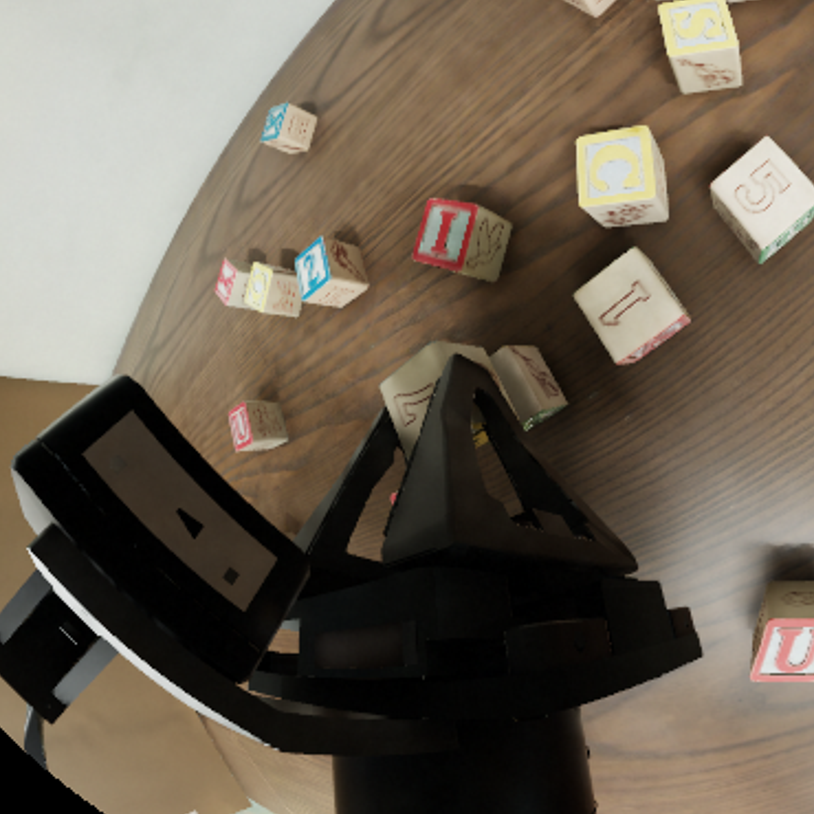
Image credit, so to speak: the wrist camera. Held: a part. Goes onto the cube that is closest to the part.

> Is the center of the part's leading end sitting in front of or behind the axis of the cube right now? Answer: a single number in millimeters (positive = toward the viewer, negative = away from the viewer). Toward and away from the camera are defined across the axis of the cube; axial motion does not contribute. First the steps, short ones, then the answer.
Leading end at (474,403), cube at (494,396)
Gap along the axis ≈ 11.6 mm
Pushed straight on, it lands at (490,401)
Its miss has a component of 4.4 px away from the viewer
Scale that way ≈ 2.19 px/mm
Offset = 4.4 / 2.19 = 2.0 mm
Final answer: -2.0
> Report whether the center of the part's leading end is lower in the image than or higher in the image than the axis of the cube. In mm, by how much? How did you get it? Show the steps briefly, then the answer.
Leading end at (474,403), cube at (494,396)
Gap along the axis ≈ 11.6 mm
Pushed straight on, it lands at (490,401)
Its miss has a component of 4.0 px toward the bottom of the picture
Scale that way ≈ 2.52 px/mm
Offset = 4.0 / 2.52 = 1.6 mm
Final answer: lower, 1.6 mm
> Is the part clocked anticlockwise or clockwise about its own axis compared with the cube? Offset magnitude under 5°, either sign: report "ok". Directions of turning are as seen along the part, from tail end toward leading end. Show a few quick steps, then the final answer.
Across its leading end, its midline runs from (458,369) to (491,439)
Matched to the cube, that would run from (459,368) to (490,439)
So it's rolled about 2° anticlockwise
Final answer: ok
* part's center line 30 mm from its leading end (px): (418,403)
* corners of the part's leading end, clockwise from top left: (432,388), (485,347), (522,419), (462,456)
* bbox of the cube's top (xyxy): [452, 344, 540, 446]
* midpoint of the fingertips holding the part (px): (433,386)
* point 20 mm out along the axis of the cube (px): (465,400)
